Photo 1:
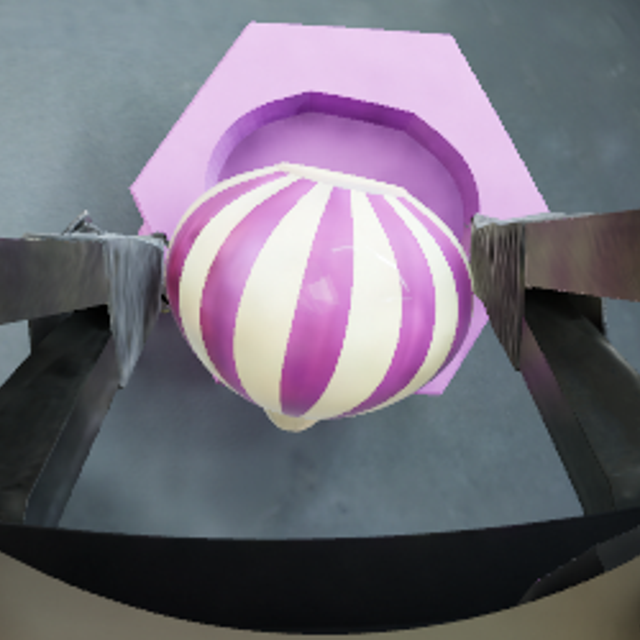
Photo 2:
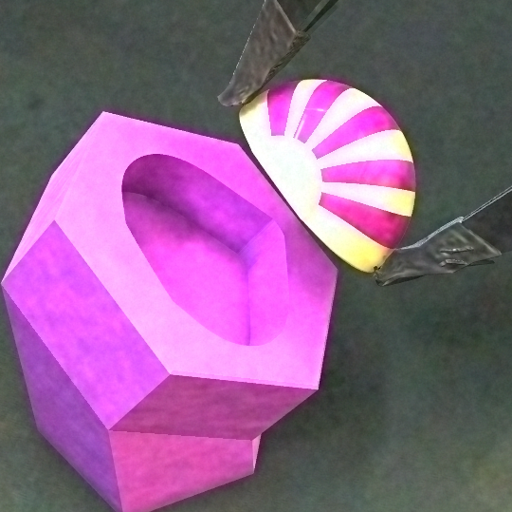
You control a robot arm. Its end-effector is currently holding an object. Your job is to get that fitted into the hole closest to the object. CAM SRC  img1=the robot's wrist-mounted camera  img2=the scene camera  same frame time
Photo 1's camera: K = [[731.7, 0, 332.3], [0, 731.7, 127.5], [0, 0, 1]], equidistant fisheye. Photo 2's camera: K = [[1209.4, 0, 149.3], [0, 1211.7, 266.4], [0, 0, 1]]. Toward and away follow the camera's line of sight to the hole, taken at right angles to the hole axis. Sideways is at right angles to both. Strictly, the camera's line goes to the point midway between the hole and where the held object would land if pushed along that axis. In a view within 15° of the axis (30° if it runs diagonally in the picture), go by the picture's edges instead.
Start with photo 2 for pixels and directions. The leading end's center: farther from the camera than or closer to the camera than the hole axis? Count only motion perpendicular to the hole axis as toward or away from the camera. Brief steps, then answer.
Leading end at (306, 191), hole at (209, 245)
Gap along the axis ≈ 22.1 mm
Pushed straight in, it lands at (257, 237)
Its miss has a component of 40.5 px farther from the camera
Scale that way ≈ 2.2 px/mm
Offset = 40.5 / 2.2 = 18.4 mm
Answer: farther
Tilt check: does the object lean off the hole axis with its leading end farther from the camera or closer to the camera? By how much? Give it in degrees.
16° closer
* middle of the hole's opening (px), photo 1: (341, 202)
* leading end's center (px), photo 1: (318, 287)
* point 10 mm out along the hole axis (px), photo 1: (344, 195)
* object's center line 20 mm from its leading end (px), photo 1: (318, 319)
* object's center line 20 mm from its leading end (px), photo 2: (362, 142)
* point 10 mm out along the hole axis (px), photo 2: (230, 224)
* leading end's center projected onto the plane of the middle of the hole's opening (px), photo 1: (317, 290)
